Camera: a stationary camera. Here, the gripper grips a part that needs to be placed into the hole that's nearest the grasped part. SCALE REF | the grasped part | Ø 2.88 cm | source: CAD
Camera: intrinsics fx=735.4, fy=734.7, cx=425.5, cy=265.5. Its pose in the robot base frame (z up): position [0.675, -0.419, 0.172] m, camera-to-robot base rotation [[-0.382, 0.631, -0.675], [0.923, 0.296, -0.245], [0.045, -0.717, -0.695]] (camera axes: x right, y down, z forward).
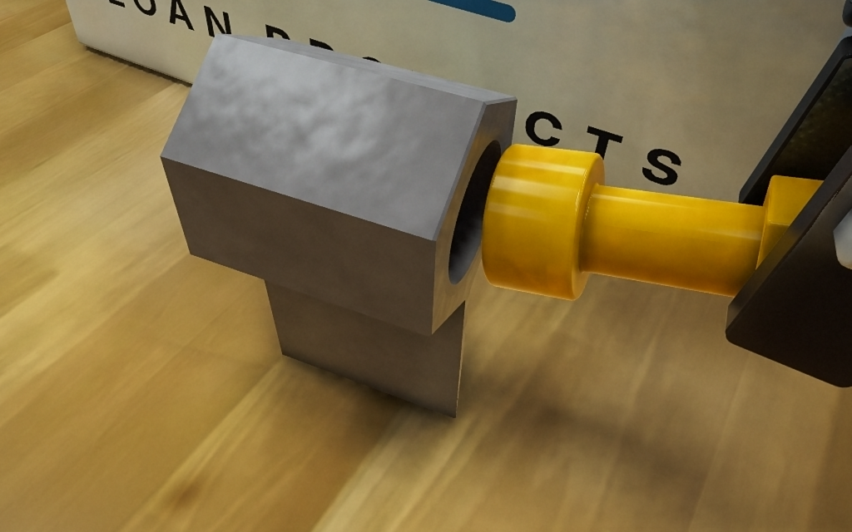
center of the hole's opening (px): [476, 213]
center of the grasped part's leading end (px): [503, 215]
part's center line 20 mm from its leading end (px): [603, 230]
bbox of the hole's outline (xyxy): [448, 140, 501, 284]
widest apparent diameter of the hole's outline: 151 px
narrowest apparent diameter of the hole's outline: 31 px
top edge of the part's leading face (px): [515, 144]
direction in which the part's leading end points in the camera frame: [-0.92, -0.17, 0.36]
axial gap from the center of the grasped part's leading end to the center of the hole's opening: 0.5 cm
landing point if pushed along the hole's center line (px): [481, 208]
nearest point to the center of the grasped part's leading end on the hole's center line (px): [499, 220]

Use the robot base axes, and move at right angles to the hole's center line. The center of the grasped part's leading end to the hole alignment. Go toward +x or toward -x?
+x

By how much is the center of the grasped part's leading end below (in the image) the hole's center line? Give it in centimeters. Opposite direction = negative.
-0.1

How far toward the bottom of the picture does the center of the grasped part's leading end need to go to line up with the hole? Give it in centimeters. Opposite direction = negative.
+0.1

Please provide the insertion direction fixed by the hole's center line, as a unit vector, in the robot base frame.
[0.00, -1.00, 0.00]

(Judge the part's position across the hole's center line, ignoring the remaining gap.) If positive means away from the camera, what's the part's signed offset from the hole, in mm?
+4 mm

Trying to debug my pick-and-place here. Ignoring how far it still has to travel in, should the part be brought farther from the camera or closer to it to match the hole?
Closer

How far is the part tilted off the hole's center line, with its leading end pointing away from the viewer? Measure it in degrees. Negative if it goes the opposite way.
+6

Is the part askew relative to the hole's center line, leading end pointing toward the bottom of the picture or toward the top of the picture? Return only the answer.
down

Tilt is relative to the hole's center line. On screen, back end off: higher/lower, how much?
Higher, 7°

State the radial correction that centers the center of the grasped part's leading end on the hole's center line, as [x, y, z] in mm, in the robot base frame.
[3.5, 0.0, 1.4]
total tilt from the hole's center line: 10 degrees
